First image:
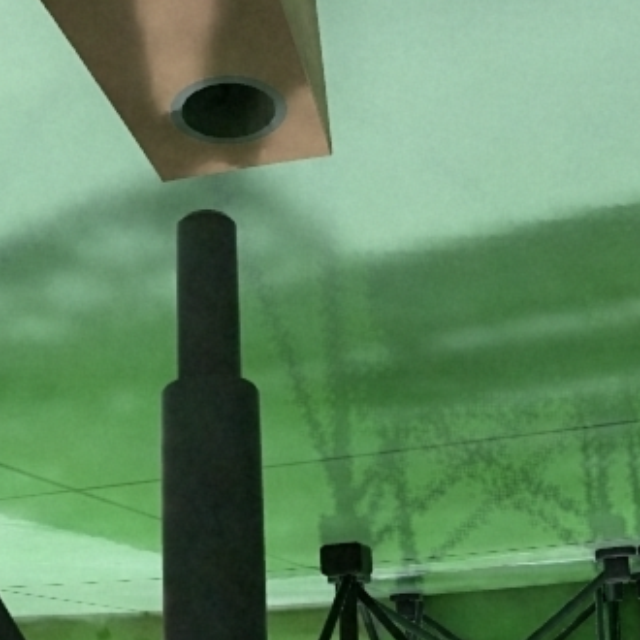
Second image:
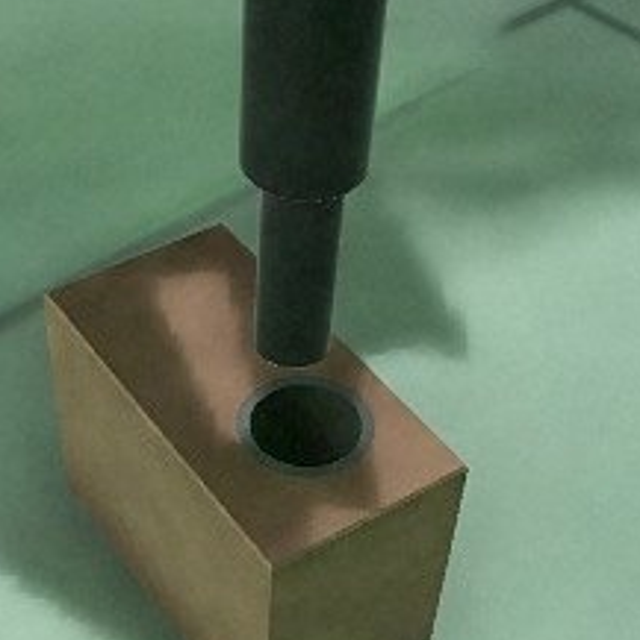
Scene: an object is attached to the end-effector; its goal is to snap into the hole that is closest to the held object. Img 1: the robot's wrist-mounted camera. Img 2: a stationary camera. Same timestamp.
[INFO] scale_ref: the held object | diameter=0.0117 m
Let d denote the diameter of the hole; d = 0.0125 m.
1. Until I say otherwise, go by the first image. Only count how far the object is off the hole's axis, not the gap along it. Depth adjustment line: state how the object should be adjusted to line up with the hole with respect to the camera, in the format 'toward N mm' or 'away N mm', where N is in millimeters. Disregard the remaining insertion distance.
toward 2.9 mm
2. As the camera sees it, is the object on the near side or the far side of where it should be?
the far side
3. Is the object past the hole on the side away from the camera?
Yes
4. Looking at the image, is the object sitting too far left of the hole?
Yes
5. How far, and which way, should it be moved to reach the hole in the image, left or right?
3.3 mm right
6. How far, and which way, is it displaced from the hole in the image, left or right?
3.3 mm left
